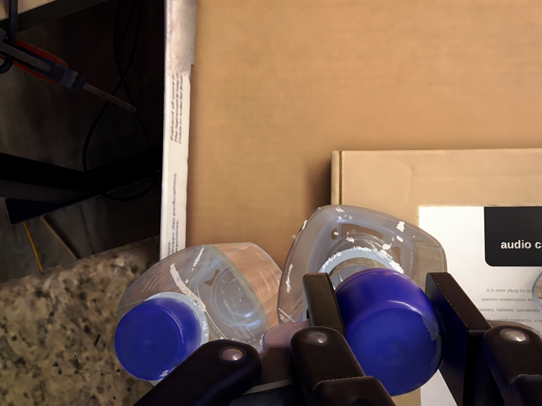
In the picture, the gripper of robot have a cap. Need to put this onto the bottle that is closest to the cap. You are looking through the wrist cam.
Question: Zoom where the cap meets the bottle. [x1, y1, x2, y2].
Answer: [270, 216, 460, 406]
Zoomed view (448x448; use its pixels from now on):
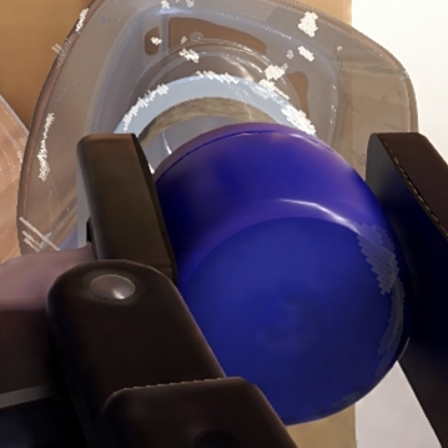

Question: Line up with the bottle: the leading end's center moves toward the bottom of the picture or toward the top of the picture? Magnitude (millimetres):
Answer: up, 2 mm

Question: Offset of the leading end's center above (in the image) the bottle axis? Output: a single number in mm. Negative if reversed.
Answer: -2

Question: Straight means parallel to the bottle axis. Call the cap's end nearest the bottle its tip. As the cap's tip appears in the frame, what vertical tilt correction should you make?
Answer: Tip tilted down

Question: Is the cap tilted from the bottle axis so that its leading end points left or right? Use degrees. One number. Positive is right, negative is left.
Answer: -10

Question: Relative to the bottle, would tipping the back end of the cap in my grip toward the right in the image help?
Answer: No
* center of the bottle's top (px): (214, 202)
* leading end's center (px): (247, 230)
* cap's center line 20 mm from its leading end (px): (285, 312)
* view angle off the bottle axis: 6°
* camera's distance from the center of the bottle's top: 18.4 cm
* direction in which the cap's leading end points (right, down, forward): [-0.03, -0.26, 0.96]

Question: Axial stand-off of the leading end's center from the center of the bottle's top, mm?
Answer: Unclear when looking along the axis: about 6 to 26 mm. A side view would settle it.
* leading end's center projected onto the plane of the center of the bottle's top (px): (244, 218)
